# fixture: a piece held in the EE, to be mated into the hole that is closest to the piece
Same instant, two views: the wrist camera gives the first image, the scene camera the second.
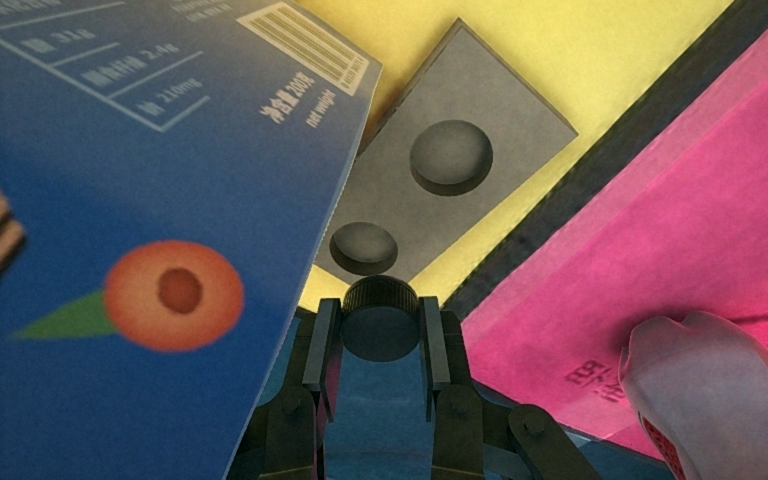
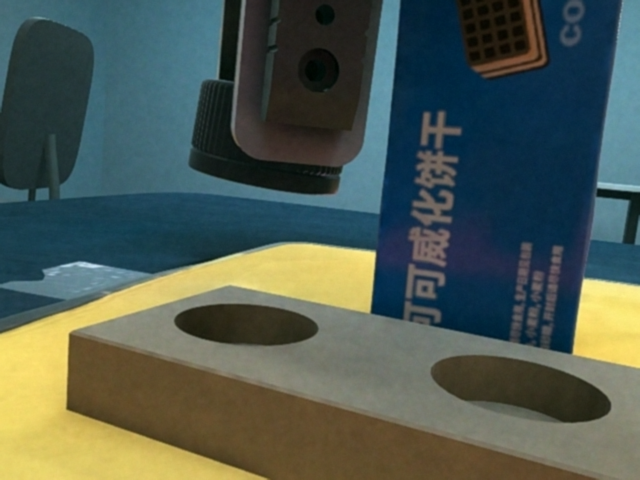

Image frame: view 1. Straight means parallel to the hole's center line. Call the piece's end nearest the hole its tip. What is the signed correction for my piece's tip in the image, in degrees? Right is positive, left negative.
3°

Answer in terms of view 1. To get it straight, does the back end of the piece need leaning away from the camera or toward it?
Away from the camera

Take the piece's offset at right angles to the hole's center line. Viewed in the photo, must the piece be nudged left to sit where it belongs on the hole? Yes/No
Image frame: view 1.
Yes

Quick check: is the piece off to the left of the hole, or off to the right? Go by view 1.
It's off to the right.
